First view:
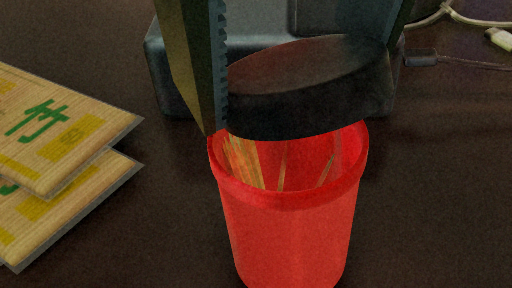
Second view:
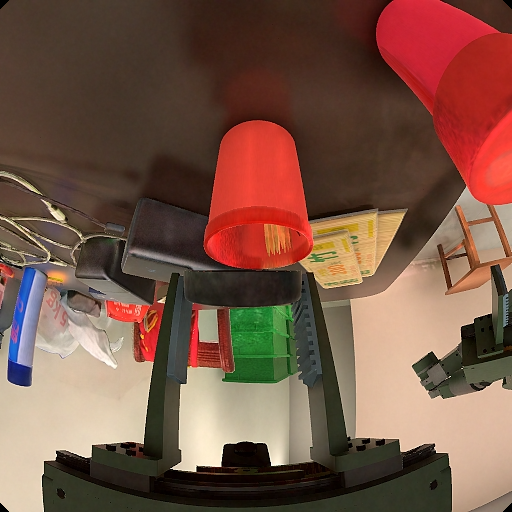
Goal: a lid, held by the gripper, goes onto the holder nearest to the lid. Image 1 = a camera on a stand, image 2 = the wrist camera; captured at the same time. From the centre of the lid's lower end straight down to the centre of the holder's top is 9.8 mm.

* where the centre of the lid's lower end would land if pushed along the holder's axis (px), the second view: (243, 251)

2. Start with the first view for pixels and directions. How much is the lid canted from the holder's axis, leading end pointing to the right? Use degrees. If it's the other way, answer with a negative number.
11

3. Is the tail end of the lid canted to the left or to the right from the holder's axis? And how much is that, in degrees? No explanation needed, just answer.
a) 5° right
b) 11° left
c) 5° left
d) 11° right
b
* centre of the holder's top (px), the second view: (258, 250)
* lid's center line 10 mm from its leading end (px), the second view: (242, 293)
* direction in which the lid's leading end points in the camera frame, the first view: [0.24, 0.88, 0.42]
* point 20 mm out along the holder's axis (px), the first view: (285, 81)
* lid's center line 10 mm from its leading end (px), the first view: (298, 69)

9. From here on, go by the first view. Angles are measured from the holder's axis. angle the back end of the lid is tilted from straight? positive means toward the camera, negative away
-17°
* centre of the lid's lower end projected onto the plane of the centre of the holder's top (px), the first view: (304, 124)

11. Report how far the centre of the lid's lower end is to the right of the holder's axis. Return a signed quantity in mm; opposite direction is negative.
5.6

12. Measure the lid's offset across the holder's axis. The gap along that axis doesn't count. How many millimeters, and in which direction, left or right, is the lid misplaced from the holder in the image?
5.6 mm, right
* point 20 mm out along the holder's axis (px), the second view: (259, 292)
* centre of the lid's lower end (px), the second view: (242, 270)
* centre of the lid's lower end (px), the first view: (304, 100)
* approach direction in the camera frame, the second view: [0.00, -0.92, 0.40]

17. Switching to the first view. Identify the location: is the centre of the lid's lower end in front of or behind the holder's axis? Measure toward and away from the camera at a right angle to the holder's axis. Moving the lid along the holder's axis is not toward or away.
behind

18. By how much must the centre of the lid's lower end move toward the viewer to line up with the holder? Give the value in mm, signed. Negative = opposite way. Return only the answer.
4.4
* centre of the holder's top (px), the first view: (286, 133)

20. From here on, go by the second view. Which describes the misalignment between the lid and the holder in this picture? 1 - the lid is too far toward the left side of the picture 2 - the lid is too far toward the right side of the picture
1
